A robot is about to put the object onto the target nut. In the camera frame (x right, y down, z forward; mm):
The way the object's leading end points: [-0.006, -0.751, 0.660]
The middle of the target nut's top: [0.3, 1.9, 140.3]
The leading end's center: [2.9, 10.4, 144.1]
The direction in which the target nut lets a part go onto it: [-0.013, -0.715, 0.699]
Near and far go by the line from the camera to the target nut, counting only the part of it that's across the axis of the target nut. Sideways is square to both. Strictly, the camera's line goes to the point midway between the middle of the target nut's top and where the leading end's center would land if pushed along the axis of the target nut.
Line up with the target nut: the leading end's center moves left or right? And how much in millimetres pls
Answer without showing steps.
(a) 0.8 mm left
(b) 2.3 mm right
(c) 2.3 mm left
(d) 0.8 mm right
c
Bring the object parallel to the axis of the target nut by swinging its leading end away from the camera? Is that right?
yes
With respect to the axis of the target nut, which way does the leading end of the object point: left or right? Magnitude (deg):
0°
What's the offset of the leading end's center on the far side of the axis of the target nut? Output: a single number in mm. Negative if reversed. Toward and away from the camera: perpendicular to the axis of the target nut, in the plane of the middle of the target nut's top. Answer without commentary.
8.7
